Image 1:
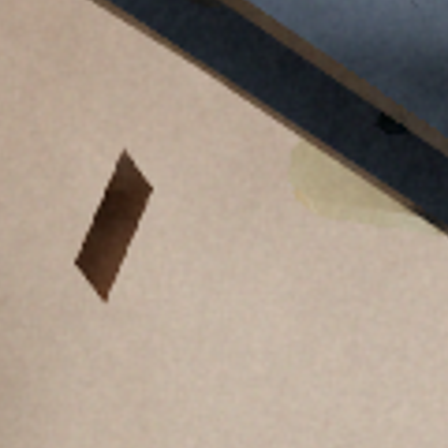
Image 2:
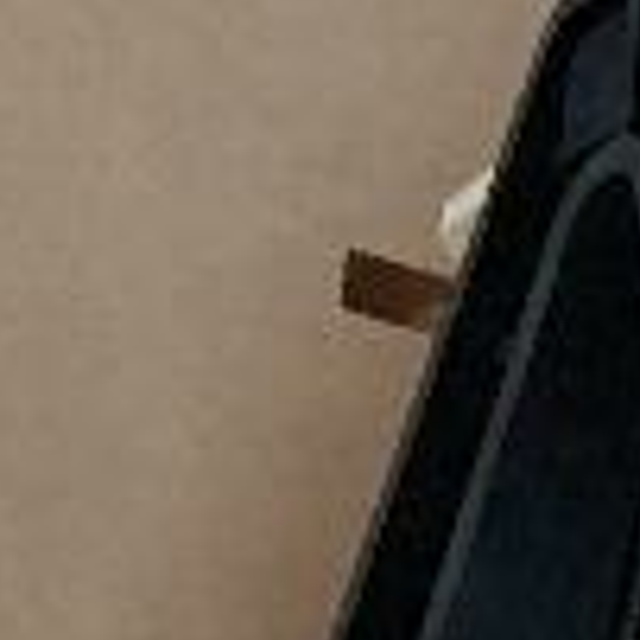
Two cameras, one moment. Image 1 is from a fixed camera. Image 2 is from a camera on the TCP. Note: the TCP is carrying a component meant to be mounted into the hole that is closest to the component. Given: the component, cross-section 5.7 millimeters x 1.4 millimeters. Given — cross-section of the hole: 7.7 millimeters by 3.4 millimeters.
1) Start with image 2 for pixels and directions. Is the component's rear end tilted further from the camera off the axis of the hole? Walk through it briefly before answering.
If it were straight, the component would be seen about 36° from end-on
It's seen about 46° from end-on
Its rear end leans 46 - 36 = 10° further from the camera, so its leading end points nearer to the camera
Answer: Yes

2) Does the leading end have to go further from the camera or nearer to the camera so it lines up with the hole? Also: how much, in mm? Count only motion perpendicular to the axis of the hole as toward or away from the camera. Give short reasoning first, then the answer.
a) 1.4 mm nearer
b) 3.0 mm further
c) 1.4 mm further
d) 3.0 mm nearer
Image 2: leading end at (465, 253), hole at (403, 295)
Image 1: leading end at (295, 158), hole at (114, 225)
Let g be the gap along the axis, d the offset away from image 2's camera, and s the offset downward in image 2
s ≈ -0.1 mm
In image 2 it looks 3.7 mm out along the axis: 0.56 g + 0.83 d = 3.7
In image 1 it looks 9.2 mm out along the axis: 0.83 g - 0.56 s = 9.2
Solving: g = 11.0 mm, d = -3.0 mm
Answer: b
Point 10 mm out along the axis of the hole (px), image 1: (278, 218)
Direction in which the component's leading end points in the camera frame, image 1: [-0.91, -0.17, 0.38]
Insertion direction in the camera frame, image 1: [-0.89, 0.00, 0.46]
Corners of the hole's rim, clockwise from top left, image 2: (346, 247), (464, 283), (459, 344), (339, 308)
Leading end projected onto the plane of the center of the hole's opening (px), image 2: (362, 318)
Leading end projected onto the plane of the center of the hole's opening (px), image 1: (112, 167)
